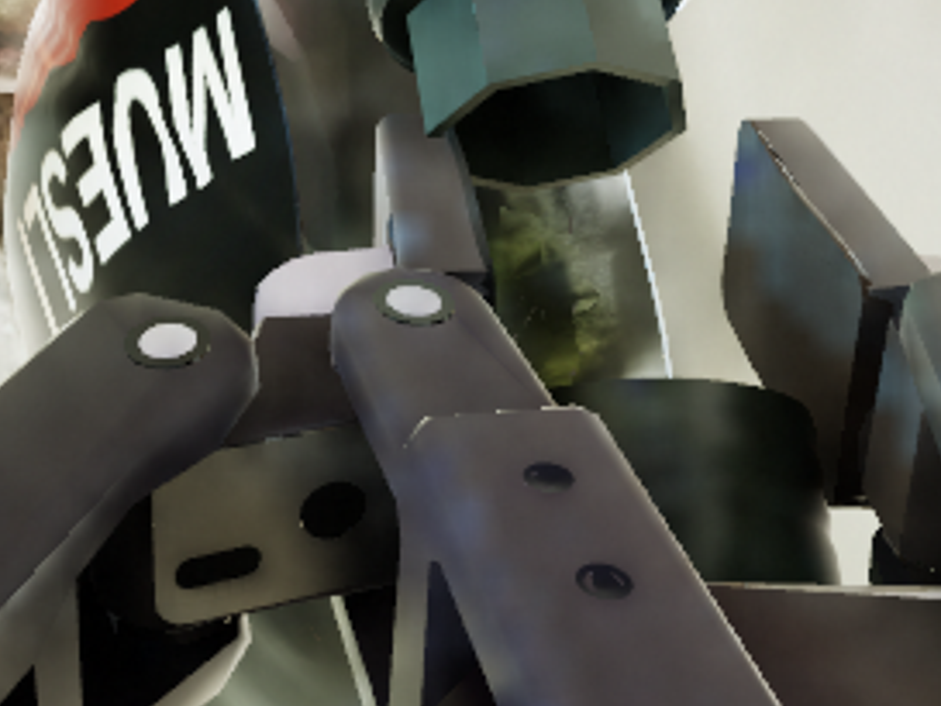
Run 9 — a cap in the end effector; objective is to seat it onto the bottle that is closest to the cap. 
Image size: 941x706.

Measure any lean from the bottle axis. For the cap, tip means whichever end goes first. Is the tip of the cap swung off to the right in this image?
Yes.
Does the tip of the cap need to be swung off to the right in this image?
No.
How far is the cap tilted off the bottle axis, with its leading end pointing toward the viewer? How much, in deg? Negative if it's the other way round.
+1
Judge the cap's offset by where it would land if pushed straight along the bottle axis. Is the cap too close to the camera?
No.
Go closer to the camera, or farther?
Closer.
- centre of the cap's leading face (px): (630, 432)
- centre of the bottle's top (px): (559, 131)
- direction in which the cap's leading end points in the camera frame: [0.01, -0.86, 0.51]
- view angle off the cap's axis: 74 deg
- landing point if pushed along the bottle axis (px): (569, 149)
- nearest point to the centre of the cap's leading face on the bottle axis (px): (621, 418)
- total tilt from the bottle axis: 6 deg
